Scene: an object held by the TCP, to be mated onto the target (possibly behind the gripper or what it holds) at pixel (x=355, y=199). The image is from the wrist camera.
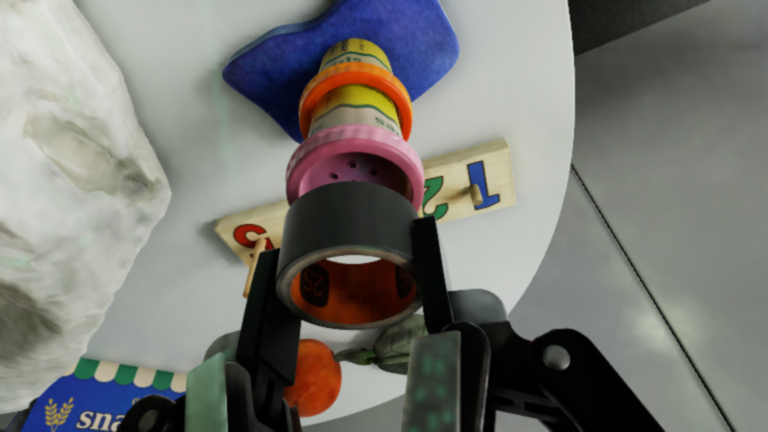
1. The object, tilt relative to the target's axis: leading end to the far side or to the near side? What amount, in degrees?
1° to the near side
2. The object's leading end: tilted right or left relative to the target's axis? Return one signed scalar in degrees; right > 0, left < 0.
-1
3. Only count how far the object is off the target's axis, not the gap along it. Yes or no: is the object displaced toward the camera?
No
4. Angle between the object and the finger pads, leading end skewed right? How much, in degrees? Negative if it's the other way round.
0
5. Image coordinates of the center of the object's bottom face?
x=353, y=230
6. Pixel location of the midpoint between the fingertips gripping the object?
x=354, y=245
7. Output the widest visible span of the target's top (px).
136
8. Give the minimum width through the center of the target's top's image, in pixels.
101
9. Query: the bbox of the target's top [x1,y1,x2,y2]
[286, 142, 422, 243]
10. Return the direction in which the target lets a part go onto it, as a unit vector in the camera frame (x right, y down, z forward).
[-0.04, -0.70, 0.71]
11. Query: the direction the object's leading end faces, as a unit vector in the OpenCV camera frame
[-0.05, -0.72, 0.69]
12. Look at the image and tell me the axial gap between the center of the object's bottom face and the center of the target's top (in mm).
12.0
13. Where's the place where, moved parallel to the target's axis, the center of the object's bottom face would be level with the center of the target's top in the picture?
x=354, y=206
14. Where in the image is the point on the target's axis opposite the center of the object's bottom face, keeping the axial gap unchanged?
x=354, y=223
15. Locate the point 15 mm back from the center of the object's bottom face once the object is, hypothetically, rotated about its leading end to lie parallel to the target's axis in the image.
x=352, y=264
